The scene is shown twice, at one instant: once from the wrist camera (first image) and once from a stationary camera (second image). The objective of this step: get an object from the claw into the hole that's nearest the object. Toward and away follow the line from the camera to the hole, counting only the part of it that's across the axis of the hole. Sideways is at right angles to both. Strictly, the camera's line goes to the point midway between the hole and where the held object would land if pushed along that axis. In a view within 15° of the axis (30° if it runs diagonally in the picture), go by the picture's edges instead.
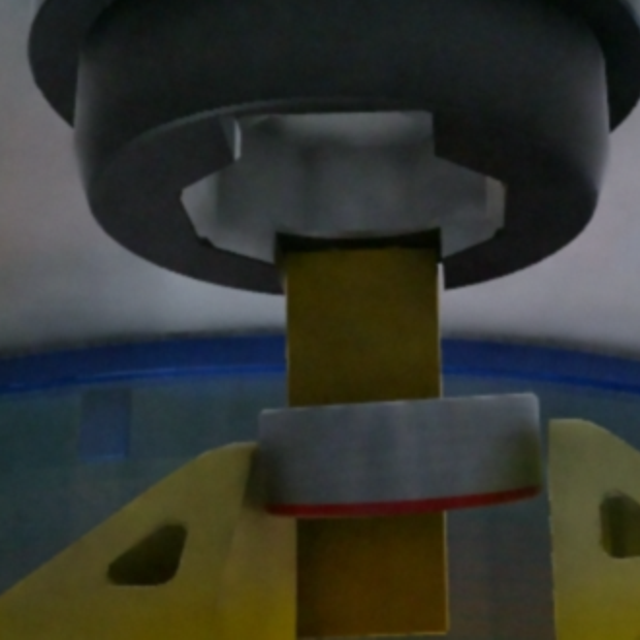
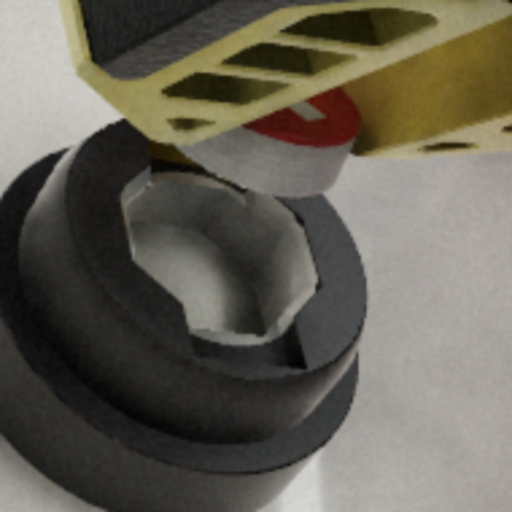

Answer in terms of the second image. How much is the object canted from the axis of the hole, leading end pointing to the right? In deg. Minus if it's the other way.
11
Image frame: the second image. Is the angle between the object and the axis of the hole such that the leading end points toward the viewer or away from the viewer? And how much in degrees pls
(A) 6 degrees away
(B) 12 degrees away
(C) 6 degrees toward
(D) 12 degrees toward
D
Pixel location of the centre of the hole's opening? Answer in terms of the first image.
(344, 206)
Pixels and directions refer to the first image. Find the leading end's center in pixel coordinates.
(399, 401)
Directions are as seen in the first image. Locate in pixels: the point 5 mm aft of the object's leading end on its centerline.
(402, 464)
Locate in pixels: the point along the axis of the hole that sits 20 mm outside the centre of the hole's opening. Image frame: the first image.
(344, 447)
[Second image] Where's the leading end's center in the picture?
(248, 144)
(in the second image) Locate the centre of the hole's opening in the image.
(224, 250)
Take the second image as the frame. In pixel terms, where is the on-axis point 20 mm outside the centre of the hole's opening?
(301, 144)
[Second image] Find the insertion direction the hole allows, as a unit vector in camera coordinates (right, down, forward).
[-0.41, 0.64, 0.65]
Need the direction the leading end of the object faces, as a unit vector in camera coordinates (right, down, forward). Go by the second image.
[-0.33, 0.83, 0.46]
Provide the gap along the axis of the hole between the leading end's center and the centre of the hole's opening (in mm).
15.7 mm
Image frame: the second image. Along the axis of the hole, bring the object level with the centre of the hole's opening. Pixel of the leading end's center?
(191, 227)
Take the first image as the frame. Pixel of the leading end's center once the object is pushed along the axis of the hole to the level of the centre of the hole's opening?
(396, 219)
